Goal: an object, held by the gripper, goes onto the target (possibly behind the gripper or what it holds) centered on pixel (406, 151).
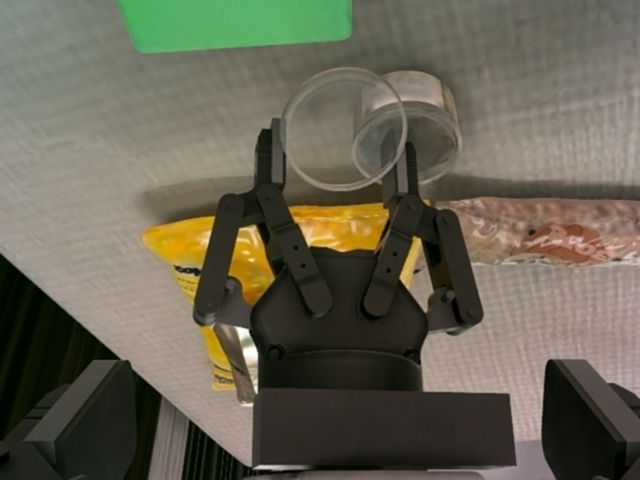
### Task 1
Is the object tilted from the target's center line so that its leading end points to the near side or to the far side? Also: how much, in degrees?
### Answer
20 degrees to the far side
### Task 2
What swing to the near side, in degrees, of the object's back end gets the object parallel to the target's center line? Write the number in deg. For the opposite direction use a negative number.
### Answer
-20
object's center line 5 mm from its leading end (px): (344, 133)
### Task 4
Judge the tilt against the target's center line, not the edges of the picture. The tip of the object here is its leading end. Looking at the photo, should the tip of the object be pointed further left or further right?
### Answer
It should be pointed further right.
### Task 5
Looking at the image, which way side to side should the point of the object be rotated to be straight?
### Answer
Right
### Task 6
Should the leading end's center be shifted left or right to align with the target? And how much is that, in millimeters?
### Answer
31.9 mm right
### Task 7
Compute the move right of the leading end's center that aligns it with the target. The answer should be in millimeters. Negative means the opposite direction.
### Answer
31.9
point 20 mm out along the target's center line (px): (409, 178)
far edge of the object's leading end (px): (351, 185)
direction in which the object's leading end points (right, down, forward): [-0.13, -0.51, 0.85]
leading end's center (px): (343, 129)
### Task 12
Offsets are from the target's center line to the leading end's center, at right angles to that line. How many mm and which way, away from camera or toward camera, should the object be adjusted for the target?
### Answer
30.1 mm away from the camera.
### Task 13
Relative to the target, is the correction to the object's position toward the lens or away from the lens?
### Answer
Away from the lens
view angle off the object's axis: 24 degrees
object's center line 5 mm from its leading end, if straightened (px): (343, 136)
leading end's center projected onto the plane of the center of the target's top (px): (343, 112)
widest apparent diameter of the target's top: 112 px
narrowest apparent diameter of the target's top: 78 px
